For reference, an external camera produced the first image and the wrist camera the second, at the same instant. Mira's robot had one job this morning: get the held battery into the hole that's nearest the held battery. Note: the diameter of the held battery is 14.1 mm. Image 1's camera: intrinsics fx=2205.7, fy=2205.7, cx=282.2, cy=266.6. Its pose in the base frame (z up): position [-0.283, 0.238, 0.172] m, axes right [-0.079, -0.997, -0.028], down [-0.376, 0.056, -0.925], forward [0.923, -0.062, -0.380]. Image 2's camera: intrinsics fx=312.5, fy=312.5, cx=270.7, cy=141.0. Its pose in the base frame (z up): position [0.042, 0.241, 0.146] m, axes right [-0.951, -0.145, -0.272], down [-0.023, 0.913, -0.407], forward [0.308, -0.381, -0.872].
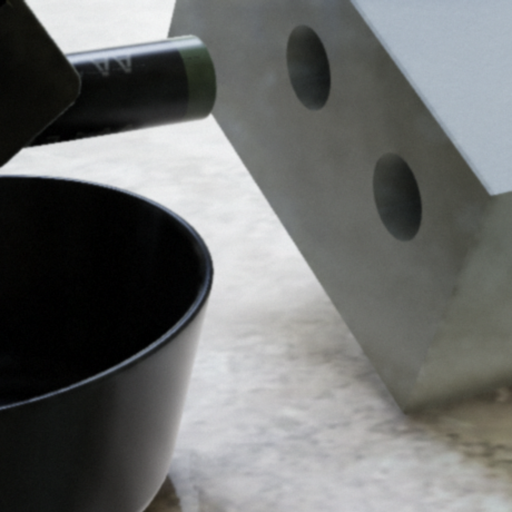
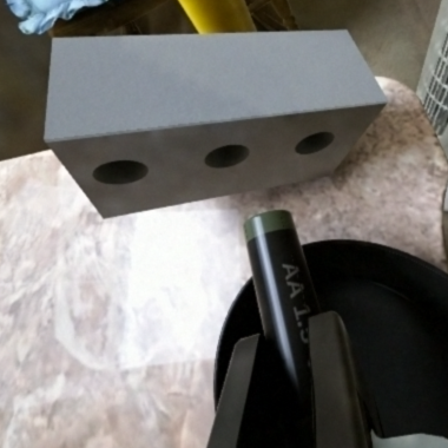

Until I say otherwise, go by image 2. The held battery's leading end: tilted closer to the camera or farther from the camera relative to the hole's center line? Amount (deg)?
2° farther
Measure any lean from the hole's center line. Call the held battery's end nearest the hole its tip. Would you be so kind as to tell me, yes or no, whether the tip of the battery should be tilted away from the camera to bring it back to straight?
No
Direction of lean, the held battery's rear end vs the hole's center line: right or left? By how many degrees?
1° left
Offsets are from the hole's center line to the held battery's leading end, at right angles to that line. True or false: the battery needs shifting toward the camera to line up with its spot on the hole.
False
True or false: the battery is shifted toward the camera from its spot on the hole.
True
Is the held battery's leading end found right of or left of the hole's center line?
right
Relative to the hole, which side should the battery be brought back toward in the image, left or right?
Left
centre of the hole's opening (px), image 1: (308, 67)
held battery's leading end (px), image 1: (204, 76)
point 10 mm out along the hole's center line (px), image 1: (258, 77)
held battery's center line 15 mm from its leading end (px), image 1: (123, 88)
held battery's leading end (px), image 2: (265, 215)
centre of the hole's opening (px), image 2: (227, 156)
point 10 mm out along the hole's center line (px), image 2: (233, 183)
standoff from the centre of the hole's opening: 25 mm
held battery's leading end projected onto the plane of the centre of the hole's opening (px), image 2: (244, 141)
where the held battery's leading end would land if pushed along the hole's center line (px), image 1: (332, 51)
